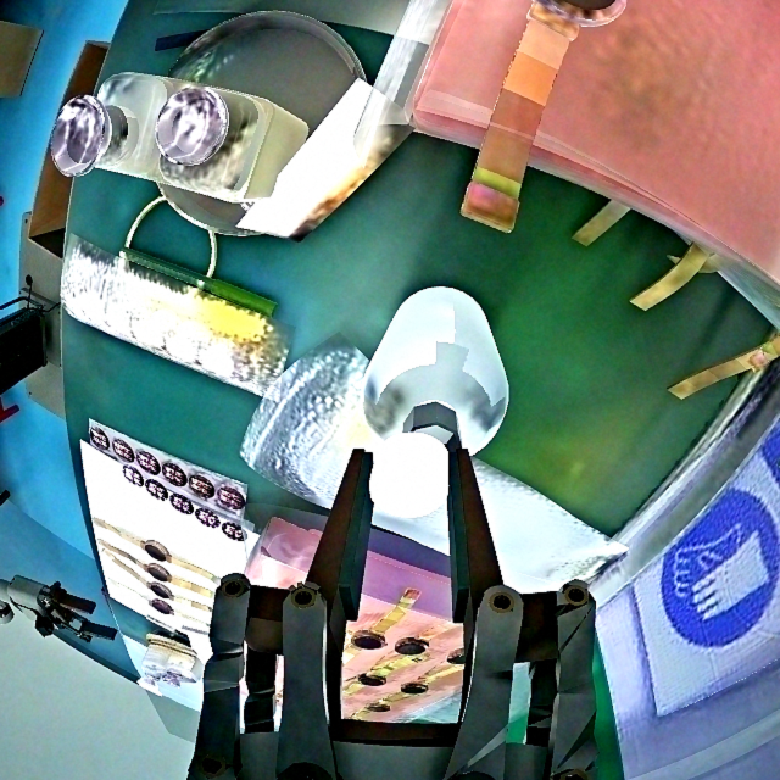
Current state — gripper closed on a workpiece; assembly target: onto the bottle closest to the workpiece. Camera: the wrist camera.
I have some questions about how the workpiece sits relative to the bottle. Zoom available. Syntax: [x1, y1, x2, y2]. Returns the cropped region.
[310, 360, 490, 540]
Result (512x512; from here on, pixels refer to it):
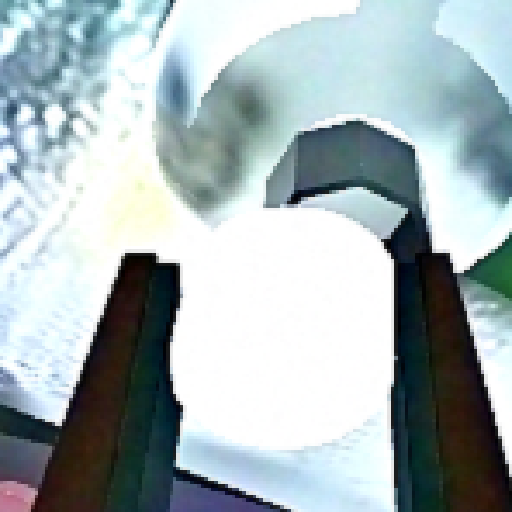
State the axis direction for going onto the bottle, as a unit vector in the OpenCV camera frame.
[0.08, -0.47, 0.88]
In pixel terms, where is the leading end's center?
(292,285)
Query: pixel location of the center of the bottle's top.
(349,249)
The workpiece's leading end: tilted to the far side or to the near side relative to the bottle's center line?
Near side
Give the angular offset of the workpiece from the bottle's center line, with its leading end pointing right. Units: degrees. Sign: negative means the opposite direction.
0
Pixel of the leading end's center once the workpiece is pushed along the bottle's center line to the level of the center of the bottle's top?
(292,273)
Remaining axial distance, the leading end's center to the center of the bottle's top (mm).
2.7 mm
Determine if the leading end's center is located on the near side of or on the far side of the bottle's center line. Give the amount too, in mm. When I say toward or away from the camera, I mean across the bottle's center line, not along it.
4.0 mm to the far side
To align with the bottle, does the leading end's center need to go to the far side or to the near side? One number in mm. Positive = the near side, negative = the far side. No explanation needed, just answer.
4.0
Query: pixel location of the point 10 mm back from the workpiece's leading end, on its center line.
(289,340)
